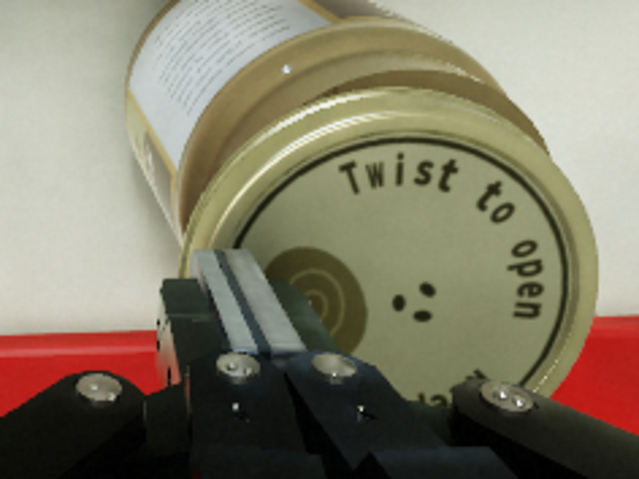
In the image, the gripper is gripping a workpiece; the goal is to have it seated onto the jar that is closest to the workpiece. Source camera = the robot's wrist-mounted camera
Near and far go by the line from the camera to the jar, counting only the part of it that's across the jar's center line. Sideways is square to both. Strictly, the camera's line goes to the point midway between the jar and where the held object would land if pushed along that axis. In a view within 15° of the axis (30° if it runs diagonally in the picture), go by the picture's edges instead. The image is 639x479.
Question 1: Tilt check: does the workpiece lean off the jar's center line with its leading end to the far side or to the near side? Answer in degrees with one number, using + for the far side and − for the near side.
7
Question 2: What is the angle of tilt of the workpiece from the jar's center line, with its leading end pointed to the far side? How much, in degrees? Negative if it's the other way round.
7
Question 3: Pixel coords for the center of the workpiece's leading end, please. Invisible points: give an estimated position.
(375, 276)
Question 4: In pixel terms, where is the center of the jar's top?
(389, 232)
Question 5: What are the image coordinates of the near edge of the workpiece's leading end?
(249, 138)
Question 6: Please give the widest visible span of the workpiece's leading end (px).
406 px
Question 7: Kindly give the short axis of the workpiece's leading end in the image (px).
355 px
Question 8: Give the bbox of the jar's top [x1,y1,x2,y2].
[218, 69, 558, 376]
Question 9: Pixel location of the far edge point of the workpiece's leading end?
(493, 407)
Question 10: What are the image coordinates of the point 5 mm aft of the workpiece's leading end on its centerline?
(385, 289)
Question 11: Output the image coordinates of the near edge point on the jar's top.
(285, 116)
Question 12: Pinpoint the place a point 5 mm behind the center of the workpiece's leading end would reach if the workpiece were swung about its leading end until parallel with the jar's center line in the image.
(387, 291)
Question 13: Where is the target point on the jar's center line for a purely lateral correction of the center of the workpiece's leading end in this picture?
(409, 252)
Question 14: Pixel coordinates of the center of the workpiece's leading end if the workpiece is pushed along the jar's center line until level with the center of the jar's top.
(357, 255)
